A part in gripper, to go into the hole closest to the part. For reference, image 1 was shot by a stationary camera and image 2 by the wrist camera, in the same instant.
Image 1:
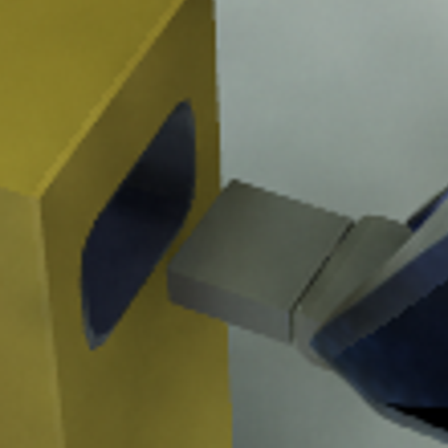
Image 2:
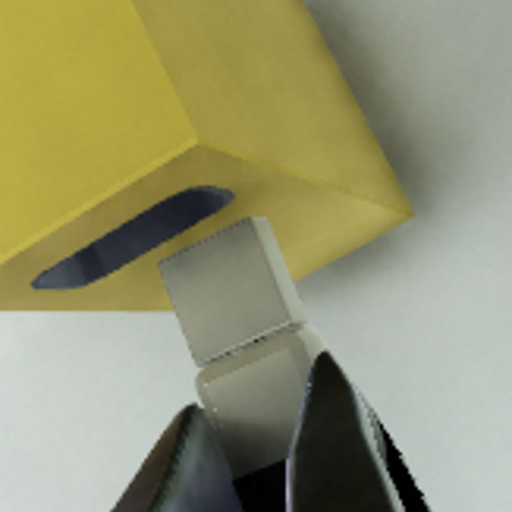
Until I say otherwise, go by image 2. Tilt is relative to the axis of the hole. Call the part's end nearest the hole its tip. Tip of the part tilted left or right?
Right
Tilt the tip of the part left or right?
Left
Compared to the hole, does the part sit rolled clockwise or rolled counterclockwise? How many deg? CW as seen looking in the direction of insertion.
Counterclockwise, 3.7°
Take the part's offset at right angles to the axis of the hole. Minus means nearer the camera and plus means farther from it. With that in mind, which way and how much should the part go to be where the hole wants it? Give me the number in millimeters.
-3.5 mm
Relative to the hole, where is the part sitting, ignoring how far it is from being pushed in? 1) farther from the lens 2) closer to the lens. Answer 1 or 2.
1
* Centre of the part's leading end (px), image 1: (199, 239)
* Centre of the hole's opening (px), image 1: (140, 224)
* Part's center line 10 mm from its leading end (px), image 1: (302, 275)
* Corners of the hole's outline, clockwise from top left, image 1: (187, 94), (193, 205), (92, 354), (82, 244)
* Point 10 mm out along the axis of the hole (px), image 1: (249, 256)
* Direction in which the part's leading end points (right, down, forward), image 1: [-0.83, -0.32, 0.46]
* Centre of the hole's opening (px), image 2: (133, 240)
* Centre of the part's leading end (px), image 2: (210, 239)
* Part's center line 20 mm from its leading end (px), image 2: (281, 417)
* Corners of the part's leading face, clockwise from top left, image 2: (153, 262), (250, 213), (268, 216), (174, 263)
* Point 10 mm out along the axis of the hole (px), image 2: (173, 328)
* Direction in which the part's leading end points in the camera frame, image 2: [-0.36, -0.92, 0.11]
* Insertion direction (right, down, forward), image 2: [-0.43, -0.89, 0.13]
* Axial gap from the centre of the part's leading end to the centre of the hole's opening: 2.5 mm
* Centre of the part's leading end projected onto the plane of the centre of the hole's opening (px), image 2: (200, 217)
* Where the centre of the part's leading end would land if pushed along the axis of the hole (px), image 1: (172, 231)
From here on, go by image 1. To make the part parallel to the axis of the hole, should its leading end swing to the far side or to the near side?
Near side
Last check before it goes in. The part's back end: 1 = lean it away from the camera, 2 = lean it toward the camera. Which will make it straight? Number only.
1
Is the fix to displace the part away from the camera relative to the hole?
No
